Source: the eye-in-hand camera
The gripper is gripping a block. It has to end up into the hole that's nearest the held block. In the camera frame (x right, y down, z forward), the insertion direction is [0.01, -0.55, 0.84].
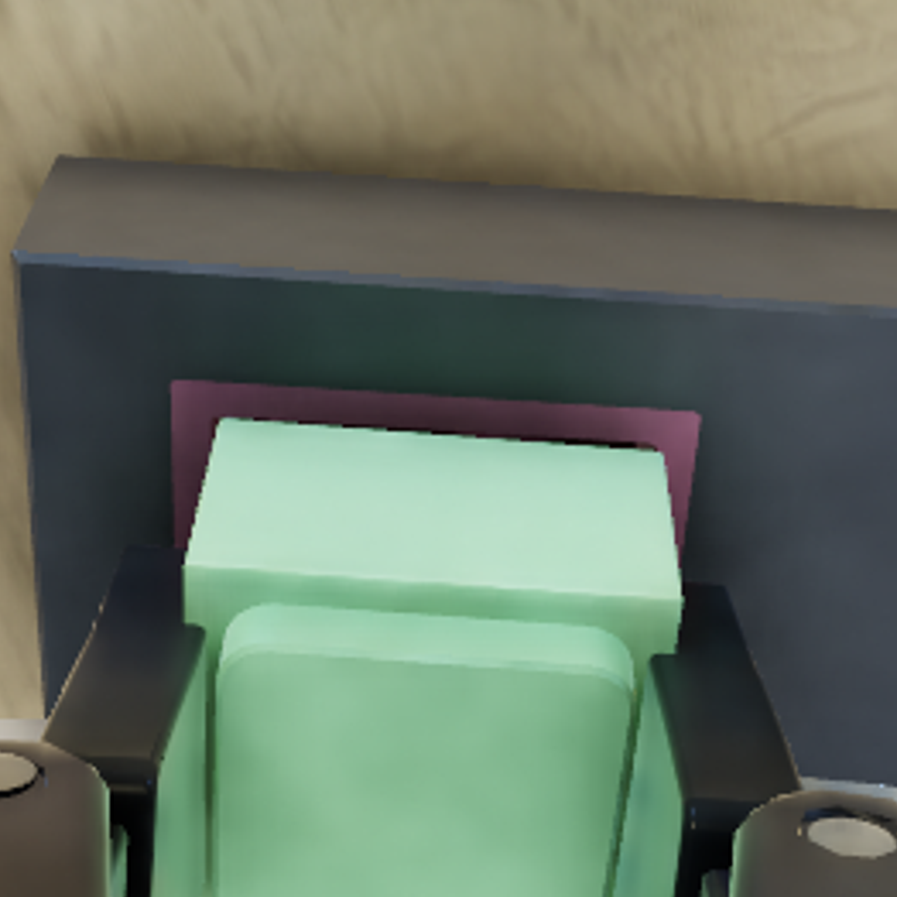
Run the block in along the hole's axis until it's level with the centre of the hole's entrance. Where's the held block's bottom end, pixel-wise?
[428, 593]
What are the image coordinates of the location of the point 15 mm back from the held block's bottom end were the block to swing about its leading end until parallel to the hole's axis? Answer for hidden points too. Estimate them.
[419, 741]
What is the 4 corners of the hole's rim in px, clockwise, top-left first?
[210, 415], [657, 443], [614, 785], [214, 762]
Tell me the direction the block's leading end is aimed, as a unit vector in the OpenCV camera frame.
[0.00, -0.54, 0.84]
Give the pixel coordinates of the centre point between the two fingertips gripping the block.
[422, 695]
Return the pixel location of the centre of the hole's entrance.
[424, 611]
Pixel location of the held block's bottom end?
[427, 615]
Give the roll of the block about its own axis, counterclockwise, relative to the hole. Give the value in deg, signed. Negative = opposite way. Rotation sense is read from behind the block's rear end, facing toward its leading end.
-1
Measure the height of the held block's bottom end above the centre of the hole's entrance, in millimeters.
3
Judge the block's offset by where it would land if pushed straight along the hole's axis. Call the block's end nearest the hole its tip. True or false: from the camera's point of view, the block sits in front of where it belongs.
True
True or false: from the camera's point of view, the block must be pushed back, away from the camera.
True
